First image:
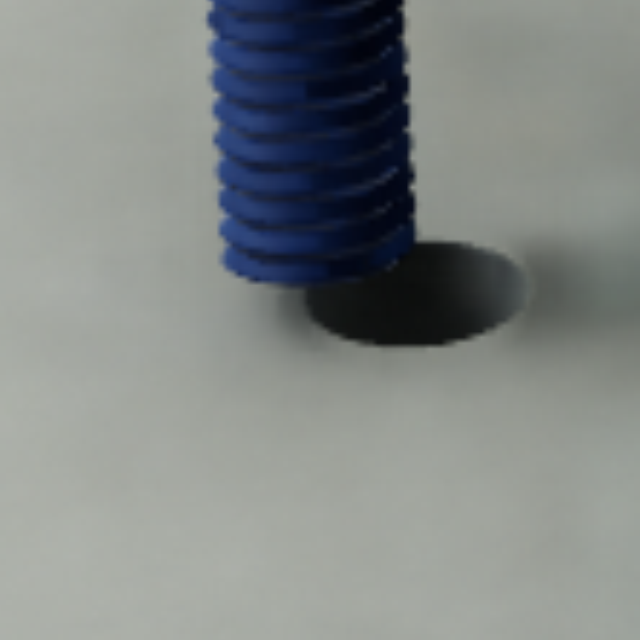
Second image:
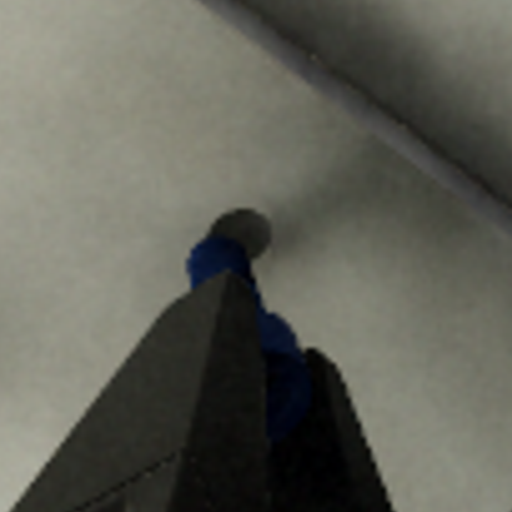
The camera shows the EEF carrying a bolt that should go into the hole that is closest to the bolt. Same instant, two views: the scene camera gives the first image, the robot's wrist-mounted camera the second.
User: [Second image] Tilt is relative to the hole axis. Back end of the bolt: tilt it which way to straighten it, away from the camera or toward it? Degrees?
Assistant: Away from the camera, 6°
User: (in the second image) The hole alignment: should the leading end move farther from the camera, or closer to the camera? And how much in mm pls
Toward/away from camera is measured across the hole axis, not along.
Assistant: 0 mm
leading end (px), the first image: [319, 250]
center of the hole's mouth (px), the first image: [418, 291]
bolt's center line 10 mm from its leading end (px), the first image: [306, 21]
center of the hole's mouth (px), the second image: [239, 238]
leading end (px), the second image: [216, 260]
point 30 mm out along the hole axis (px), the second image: [296, 401]
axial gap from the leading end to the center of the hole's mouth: 2 mm
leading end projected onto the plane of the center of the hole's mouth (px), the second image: [213, 250]
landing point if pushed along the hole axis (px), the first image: [322, 296]
